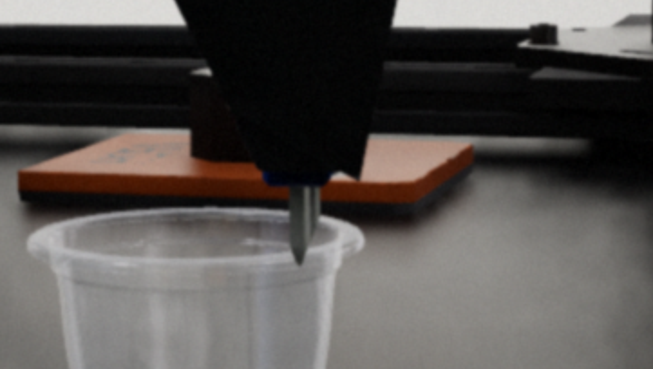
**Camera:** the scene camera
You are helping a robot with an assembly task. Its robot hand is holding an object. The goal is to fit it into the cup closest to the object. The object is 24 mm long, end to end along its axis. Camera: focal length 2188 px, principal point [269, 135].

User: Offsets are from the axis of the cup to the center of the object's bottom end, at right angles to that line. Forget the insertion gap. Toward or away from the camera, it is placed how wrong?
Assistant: Too much toward the camera

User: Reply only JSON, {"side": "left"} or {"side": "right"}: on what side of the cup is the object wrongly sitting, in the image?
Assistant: {"side": "right"}

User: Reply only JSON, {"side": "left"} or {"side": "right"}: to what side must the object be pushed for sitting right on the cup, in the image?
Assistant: {"side": "left"}

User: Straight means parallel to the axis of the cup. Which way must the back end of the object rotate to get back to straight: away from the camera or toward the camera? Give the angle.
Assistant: Away from the camera, 4°
